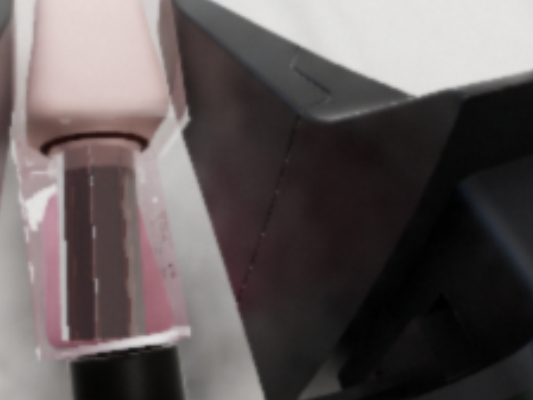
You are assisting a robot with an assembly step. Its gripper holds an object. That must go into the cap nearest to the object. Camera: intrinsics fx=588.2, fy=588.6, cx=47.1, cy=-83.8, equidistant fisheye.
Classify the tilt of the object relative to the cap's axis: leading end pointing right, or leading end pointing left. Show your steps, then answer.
Leading end at (103, 338)
50 mm back along its center line: (89, 53)
If it were straight, that would be at (64, 55)
The difference has a component of 25.0 px right
At about 5.54 px/mm, that's 25.0 / 5.54 = 4.5 mm
Its rear end leans asin(4.5 / 50) = 5° that way, so its leading end points left
Answer: Left
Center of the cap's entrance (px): (122, 351)
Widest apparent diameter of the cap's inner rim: 95 px
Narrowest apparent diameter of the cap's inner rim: 6 px
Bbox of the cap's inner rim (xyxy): [75, 343, 169, 358]
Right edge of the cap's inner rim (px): (169, 343)
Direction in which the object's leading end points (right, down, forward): [0.02, 0.77, -0.63]
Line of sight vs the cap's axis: 86°
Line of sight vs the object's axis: 88°
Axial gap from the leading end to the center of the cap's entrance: 2.5 mm
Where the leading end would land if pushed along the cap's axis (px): (105, 354)
